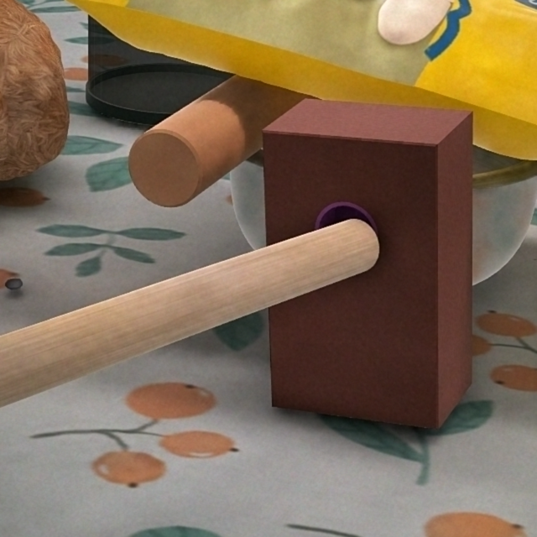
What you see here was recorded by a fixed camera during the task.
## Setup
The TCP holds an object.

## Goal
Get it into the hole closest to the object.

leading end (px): (358, 245)
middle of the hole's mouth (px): (346, 233)
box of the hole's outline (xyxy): [318, 205, 374, 262]
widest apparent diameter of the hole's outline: 59 px
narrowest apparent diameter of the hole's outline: 52 px
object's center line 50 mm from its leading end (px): (265, 277)
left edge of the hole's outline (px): (318, 230)
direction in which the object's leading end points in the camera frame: [0.58, -0.20, 0.79]
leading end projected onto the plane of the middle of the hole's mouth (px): (362, 240)
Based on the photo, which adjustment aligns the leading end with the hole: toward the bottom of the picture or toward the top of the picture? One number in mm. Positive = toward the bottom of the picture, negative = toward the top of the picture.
-2
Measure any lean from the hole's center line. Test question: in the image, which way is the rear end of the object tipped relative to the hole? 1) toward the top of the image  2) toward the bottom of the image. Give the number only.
1
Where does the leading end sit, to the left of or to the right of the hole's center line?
right
